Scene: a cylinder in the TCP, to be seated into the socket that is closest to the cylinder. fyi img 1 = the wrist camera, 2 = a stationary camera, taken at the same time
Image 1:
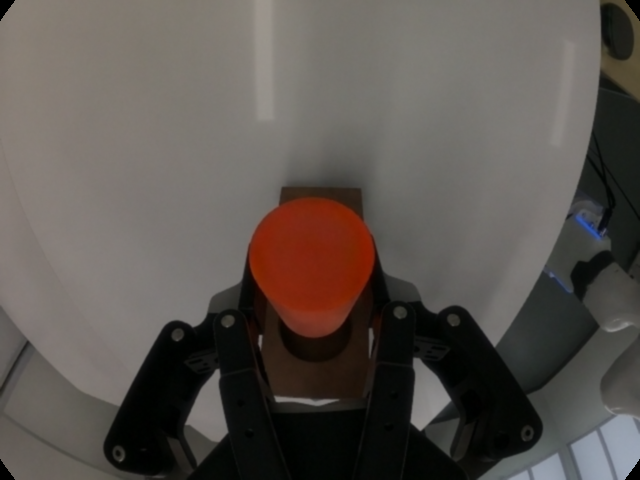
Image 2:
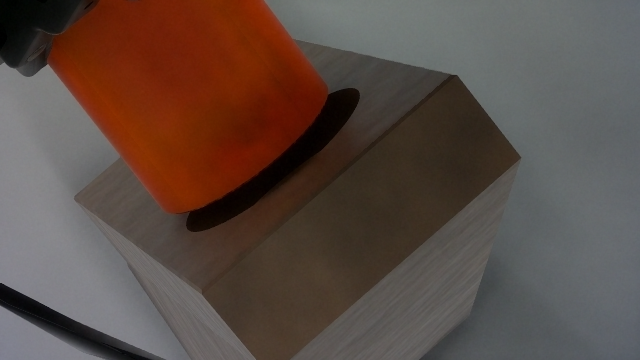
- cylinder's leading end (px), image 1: (313, 302)
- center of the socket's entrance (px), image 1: (315, 325)
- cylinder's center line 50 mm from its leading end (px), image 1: (312, 276)
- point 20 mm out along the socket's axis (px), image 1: (314, 317)
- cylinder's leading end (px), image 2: (245, 147)
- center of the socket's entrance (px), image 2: (272, 159)
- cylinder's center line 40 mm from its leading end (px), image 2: (136, 5)
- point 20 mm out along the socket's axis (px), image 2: (214, 87)
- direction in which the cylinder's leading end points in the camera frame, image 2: [0.57, 0.76, 0.31]
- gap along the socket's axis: 3 mm
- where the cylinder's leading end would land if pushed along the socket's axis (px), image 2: (252, 156)
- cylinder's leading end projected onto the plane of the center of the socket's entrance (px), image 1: (313, 303)
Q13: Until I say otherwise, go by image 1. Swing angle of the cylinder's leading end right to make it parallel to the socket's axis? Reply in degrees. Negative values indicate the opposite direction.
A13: 1
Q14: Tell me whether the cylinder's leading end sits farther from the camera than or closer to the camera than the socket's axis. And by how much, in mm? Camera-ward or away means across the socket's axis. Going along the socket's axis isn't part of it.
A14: farther, 14 mm
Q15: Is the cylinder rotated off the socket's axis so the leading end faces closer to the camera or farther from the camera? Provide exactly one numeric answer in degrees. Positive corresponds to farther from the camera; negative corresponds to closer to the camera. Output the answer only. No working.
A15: 4
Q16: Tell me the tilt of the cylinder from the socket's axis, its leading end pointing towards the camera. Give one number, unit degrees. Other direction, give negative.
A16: -4
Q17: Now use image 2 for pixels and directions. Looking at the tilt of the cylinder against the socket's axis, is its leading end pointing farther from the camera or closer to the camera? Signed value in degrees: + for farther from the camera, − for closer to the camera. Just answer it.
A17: 4
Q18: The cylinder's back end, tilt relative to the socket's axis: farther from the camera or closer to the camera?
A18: closer
